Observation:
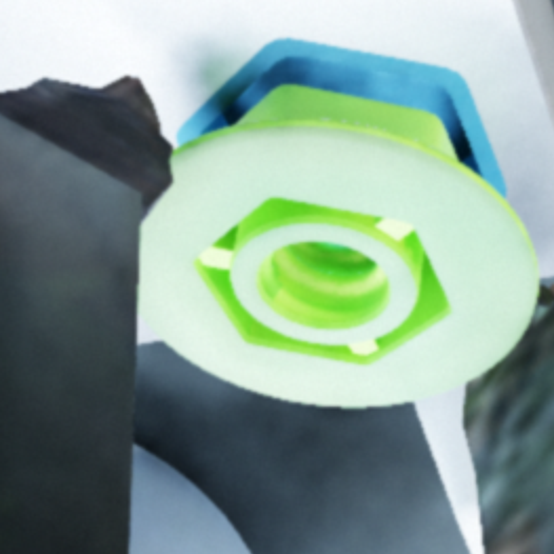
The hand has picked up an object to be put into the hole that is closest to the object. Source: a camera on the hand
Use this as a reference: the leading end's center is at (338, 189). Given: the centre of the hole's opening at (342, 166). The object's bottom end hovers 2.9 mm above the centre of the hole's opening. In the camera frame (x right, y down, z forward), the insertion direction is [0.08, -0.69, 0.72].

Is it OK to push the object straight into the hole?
Yes. It's lined up and straight, so slide it straight in.
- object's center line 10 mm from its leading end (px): (325, 270)
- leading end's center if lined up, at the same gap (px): (339, 187)
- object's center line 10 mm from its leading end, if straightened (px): (327, 271)
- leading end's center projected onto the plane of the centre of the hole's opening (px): (341, 168)
